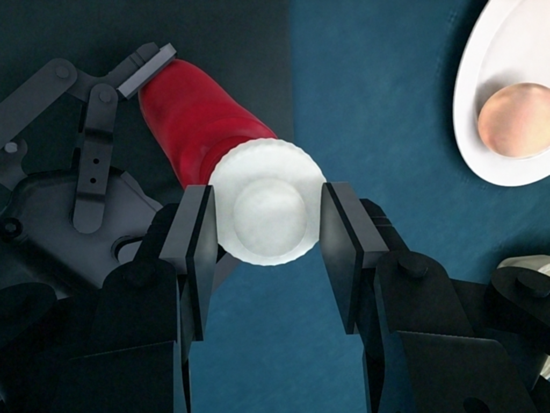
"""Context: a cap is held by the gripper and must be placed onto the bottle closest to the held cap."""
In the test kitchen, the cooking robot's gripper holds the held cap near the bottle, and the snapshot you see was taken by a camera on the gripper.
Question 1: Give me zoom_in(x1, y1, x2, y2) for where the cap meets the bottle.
zoom_in(190, 120, 370, 300)
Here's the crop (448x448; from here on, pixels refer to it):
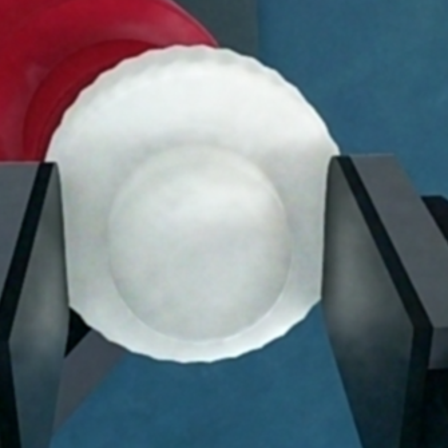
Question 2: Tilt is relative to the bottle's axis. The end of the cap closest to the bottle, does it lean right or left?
It leans right.
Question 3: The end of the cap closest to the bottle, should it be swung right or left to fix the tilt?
It should be swung left.
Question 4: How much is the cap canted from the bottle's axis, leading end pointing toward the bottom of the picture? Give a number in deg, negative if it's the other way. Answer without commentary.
8
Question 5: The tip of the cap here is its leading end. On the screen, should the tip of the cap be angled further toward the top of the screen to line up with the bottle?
Yes
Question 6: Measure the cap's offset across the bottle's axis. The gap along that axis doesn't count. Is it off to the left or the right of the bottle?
right
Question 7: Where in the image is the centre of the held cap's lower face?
(190, 192)
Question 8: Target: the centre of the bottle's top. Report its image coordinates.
(140, 160)
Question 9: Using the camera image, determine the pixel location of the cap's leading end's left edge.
(43, 201)
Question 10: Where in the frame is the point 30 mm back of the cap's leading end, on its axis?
(202, 263)
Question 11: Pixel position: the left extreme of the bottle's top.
(34, 173)
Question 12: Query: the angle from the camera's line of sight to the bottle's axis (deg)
25°
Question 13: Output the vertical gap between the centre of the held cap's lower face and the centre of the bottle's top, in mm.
13 mm
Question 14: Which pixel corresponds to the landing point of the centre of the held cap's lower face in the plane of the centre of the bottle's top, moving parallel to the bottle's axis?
(163, 160)
